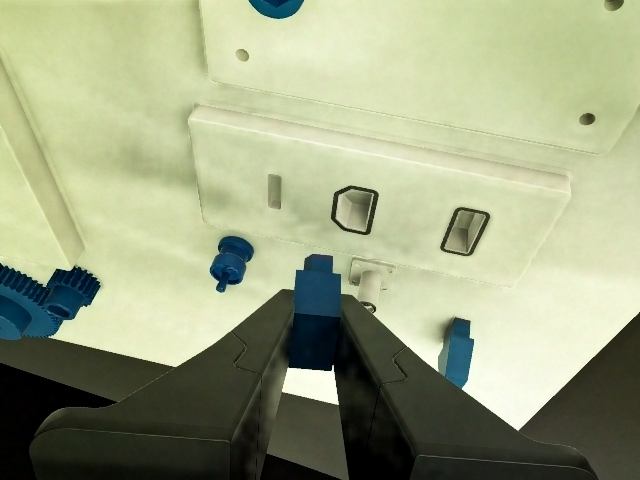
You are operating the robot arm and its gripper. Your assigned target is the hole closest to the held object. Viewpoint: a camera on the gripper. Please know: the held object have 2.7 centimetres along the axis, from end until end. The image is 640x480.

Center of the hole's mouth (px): (353, 210)
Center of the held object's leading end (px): (316, 275)
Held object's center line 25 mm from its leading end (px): (313, 339)
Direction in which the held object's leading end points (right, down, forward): [0.03, -0.61, 0.79]
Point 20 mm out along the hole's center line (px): (342, 257)
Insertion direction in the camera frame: [0.21, -0.76, 0.62]

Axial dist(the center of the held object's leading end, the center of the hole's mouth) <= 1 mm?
No
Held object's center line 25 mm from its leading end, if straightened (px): (296, 350)
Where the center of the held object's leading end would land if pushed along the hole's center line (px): (335, 202)

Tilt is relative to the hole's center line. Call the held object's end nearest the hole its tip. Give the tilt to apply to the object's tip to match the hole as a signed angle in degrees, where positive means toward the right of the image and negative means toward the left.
+8°

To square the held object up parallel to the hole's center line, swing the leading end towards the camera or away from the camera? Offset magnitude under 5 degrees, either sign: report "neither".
Towards

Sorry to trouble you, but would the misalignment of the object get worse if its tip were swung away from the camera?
Yes

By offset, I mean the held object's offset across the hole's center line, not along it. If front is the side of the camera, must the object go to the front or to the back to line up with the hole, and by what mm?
To the back, 1.9 mm.

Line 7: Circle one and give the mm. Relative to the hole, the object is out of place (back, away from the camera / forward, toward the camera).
Forward, toward the camera, 1.9 mm
